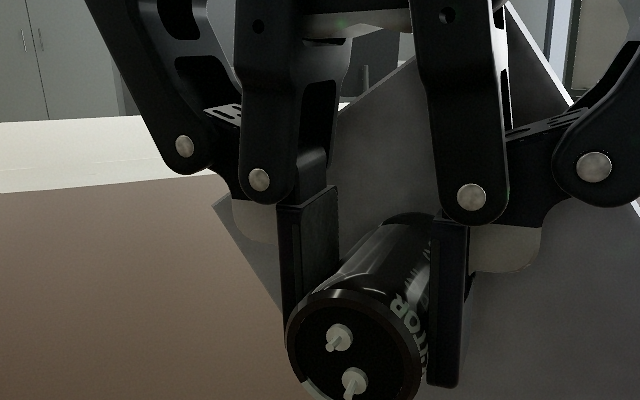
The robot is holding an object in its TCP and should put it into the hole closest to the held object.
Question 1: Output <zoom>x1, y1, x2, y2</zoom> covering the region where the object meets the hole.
<zoom>210, 90, 520, 400</zoom>
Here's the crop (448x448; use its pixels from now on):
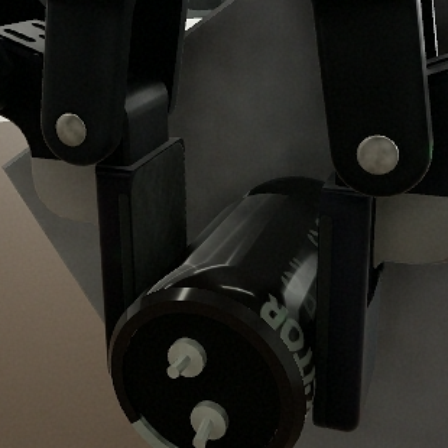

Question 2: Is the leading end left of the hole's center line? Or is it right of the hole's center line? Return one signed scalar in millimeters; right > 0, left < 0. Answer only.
-3.8

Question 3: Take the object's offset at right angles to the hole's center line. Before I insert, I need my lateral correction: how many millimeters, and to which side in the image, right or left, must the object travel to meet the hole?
3.8 mm, right

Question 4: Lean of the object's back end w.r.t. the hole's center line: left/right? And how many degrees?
1° right

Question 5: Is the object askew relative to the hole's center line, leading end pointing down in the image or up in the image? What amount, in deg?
1° down

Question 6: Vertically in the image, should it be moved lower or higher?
Higher
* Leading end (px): (277, 265)
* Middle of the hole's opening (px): (301, 252)
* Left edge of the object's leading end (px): (205, 251)
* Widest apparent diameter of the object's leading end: 158 px
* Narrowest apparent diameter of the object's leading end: 135 px
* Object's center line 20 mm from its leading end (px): (247, 312)
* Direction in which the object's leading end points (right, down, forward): [0.41, -0.27, 0.87]
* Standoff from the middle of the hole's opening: 2.6 mm
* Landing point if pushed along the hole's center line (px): (281, 259)
